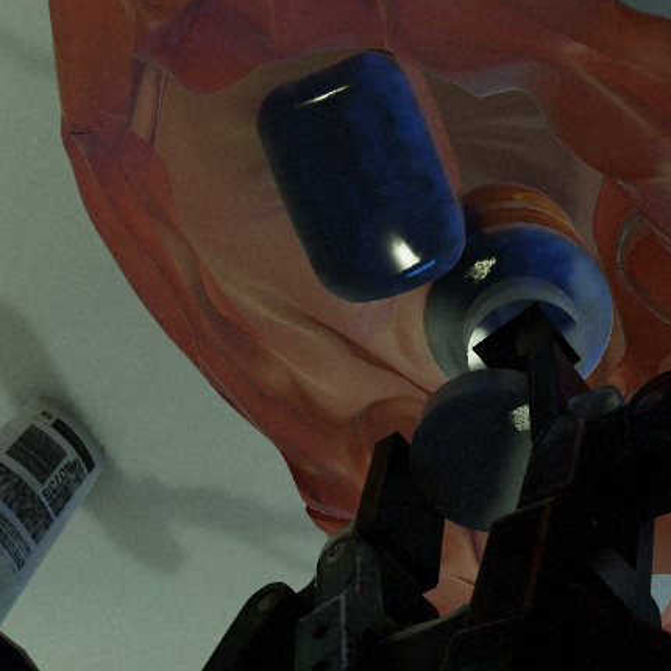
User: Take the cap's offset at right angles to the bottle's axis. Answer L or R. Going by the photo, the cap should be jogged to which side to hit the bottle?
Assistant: R

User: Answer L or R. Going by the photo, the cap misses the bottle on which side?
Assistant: L

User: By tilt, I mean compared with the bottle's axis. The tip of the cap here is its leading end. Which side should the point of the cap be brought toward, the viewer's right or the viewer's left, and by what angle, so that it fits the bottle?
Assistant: The viewer's left, 6.2°

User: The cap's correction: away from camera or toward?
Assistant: Toward the camera.
